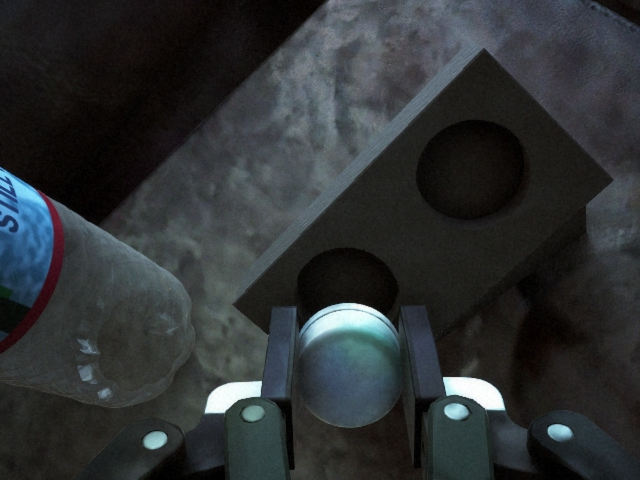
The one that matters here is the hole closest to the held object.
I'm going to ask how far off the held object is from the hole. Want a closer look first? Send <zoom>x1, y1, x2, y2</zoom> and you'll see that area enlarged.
<zoom>230, 210, 490, 470</zoom>
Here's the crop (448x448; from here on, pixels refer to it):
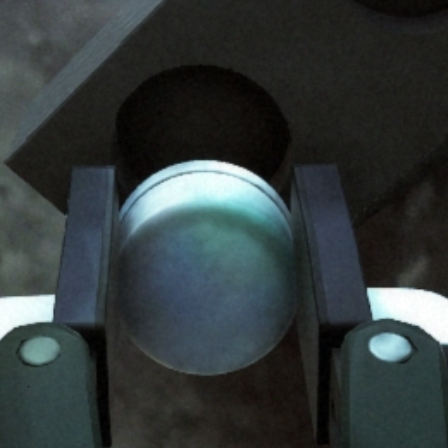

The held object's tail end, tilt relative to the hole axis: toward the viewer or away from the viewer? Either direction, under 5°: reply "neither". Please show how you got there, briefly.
Leading end at [204, 248]
10 mm back along its center line: [207, 273]
If it were straight, that would be at [202, 281]
The difference has a component of 7.4 px toward the viewer
At about 5.98 px/mm, that's 7.4 / 5.98 = 1.2 mm
Its tail end leans asin(1.2 / 10) = 7° that way, so its leading end points away from the viewer
Answer: toward

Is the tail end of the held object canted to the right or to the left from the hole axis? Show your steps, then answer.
Leading end at [204, 248]
10 mm back along its center line: [207, 273]
If it were straight, that would be at [202, 281]
The difference has a component of 4.4 px to the right
At about 6.79 px/mm, that's 4.4 / 6.79 = 0.6 mm
Its tail end leans asin(0.6 / 10) = 3° that way, so its leading end points to the left
Answer: right

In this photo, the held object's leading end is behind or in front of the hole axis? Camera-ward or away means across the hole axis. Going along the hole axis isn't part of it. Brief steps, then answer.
Leading end at [204, 248], hole at [200, 149]
Gap along the axis ≈ 14.1 mm
Pushed straight in, it lands at [207, 208]
Its miss has a component of 57.3 px away from the viewer
Scale that way ≈ 5.52 px/mm
Offset = 57.3 / 5.52 = 10.4 mm
Answer: behind
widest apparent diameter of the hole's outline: 182 px
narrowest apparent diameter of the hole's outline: 165 px
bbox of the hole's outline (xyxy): [110, 64, 291, 231]
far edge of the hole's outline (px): [193, 231]
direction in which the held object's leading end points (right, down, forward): [0.00, -0.21, 0.98]
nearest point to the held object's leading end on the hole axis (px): [197, 187]
